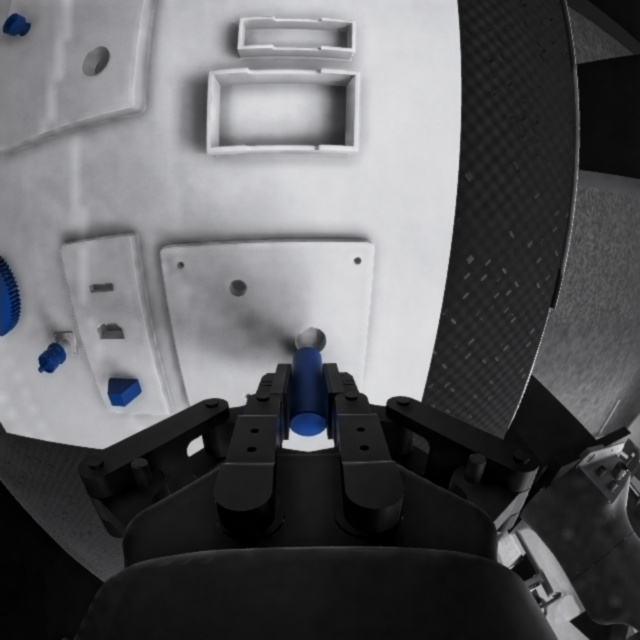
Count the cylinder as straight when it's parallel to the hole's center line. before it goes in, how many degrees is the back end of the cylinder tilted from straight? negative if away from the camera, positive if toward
-3°
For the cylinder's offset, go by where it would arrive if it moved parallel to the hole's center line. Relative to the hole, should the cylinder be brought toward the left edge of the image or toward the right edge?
It should be brought toward the right edge.
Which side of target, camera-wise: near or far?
Far.
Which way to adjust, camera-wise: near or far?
Near.
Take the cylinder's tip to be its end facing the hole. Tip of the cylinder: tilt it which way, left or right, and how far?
5° to the left
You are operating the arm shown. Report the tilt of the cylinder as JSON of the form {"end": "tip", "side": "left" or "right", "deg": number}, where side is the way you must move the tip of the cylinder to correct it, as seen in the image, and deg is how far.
{"end": "tip", "side": "left", "deg": 5}
